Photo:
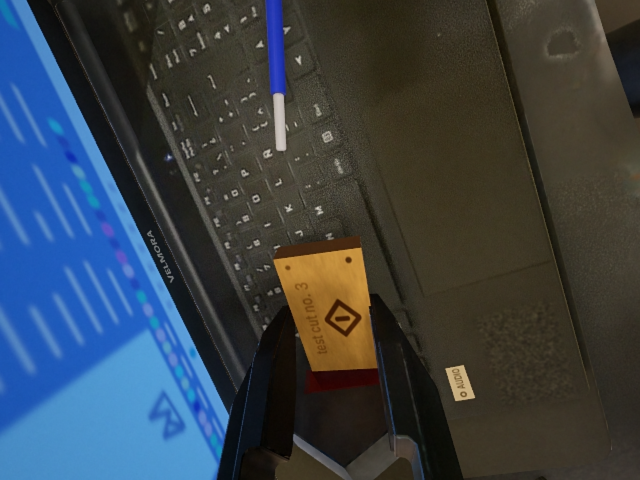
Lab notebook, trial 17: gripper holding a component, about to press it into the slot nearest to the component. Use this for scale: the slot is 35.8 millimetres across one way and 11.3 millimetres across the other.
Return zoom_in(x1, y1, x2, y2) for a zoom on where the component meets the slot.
zoom_in(240, 230, 440, 430)
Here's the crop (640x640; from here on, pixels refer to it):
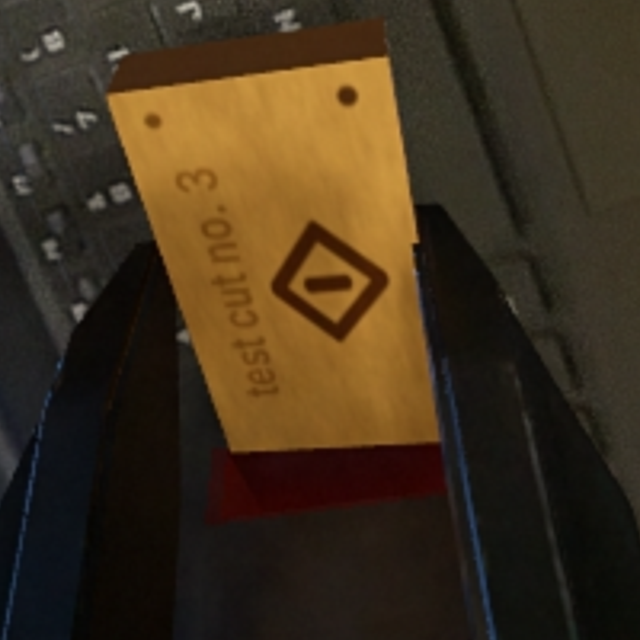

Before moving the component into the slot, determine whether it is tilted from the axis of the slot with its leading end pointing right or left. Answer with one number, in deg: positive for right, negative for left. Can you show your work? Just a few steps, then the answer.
Leading end at [338, 421]
50 mm back along its center line: [276, 174]
If it were straight, that would be at [228, 190]
The difference has a component of 50.4 px right
At about 7.81 px/mm, that's 50.4 / 7.81 = 6.5 mm
Its tail end leans asin(6.5 / 50) = 7° that way, so its leading end points left
Answer: -7

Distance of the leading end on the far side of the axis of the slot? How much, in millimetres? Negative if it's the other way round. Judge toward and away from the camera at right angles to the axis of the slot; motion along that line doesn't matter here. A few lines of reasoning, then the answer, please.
Leading end at [338, 421], slot at [328, 469]
Gap along the axis ≈ 7.5 mm
Pushed straight in, it lands at [351, 449]
Its miss has a component of 6.0 px away from the camera
Scale that way ≈ 5.72 px/mm
Offset = 6.0 / 5.72 = 1.0 mm
Answer: 1.0

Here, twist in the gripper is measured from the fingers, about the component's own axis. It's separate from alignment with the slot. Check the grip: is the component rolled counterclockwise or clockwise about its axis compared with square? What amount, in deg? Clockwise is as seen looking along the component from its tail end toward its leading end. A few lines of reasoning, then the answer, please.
Across its leading end, its midline runs from [234, 428] to [446, 414]
Square in the fingers, that would run from [234, 429] to [446, 413]
So it's rolled about 1° clockwise
Answer: 1 degree clockwise
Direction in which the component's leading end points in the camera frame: [0.21, 0.85, 0.48]
